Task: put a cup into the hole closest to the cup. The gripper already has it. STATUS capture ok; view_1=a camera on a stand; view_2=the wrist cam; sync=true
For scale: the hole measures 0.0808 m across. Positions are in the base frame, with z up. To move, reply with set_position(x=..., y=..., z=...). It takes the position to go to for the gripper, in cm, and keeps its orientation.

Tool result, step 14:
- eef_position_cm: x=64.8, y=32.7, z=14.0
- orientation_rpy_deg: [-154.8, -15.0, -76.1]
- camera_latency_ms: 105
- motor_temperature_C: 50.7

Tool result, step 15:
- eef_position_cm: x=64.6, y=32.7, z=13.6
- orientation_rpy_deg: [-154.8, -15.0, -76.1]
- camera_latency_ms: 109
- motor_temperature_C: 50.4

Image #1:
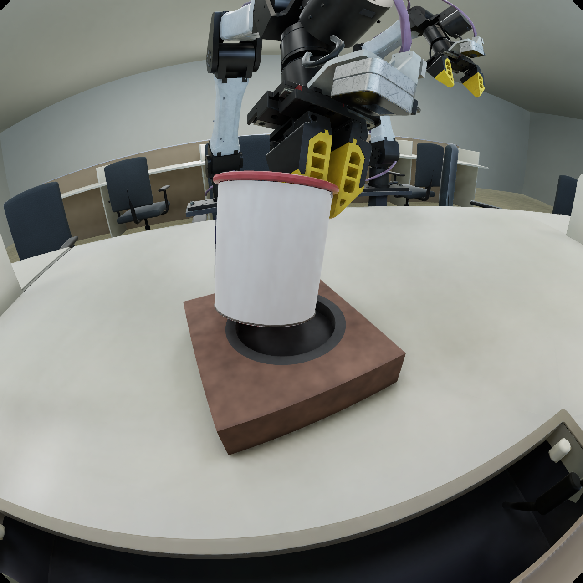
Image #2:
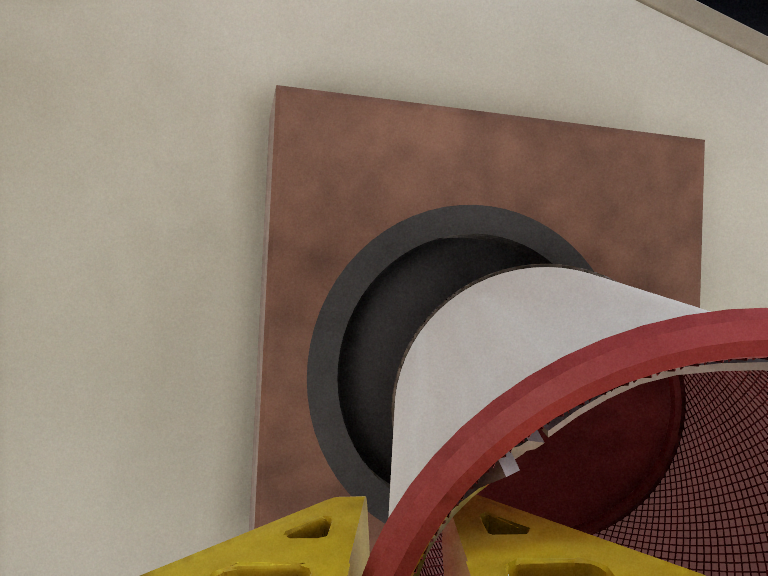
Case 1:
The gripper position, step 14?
x=64.8, y=32.7, z=14.0

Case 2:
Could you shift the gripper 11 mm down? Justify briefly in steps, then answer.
Now at x=64.6, y=32.7, z=13.6
Move by x=0.0, y=0.0, z=-1.1
x: 64.6 + 0.0 = 64.6
y: 32.7 + 0.0 = 32.7
z: 13.6 - 1.1 = 12.5
Answer: set_position(x=64.6, y=32.7, z=12.5)

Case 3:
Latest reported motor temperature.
50.4 C
